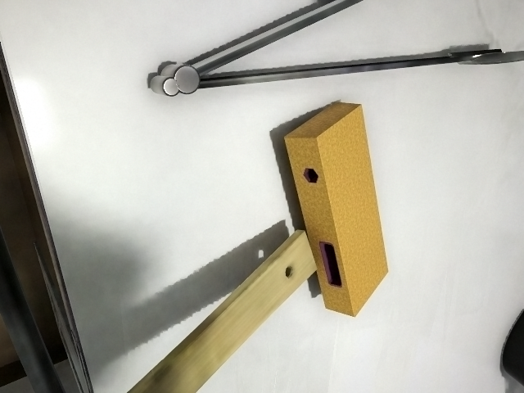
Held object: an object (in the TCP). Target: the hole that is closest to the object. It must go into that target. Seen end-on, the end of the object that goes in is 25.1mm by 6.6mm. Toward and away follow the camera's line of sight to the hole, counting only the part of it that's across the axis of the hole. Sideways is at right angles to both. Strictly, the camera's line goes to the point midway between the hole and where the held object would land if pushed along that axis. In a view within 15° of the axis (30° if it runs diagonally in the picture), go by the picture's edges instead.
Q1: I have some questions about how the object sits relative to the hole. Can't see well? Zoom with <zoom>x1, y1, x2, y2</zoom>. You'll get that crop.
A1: <zoom>130, 140, 370, 380</zoom>
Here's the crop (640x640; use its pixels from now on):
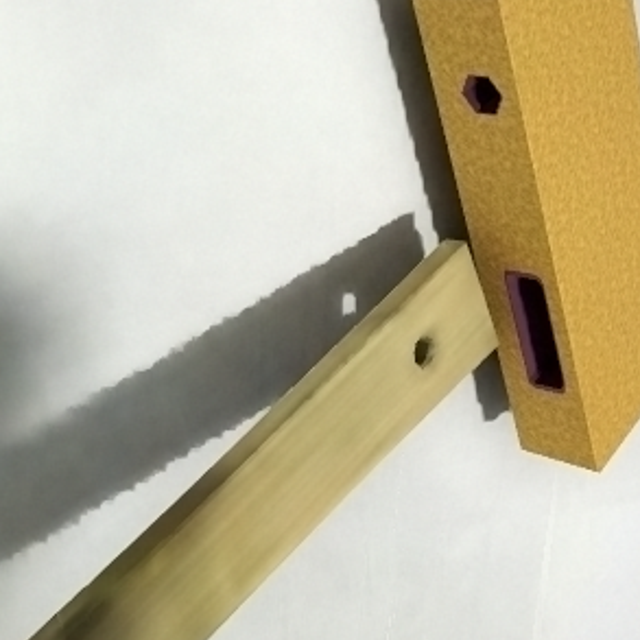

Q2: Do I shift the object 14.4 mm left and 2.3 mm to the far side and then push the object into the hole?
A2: No. That move goes the wrong way. Turn the object 3 deg clockwise, as seen from its back end. Shift the object 14.4 mm right and 2.3 mm to the far side. Then push it straight in.
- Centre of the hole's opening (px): (535, 333)
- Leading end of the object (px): (474, 291)
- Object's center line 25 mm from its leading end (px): (399, 365)
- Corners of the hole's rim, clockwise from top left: (505, 274), (541, 280), (565, 390), (530, 381)
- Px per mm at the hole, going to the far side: 3.2
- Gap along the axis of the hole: 4.8 mm
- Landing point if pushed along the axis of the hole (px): (487, 277)
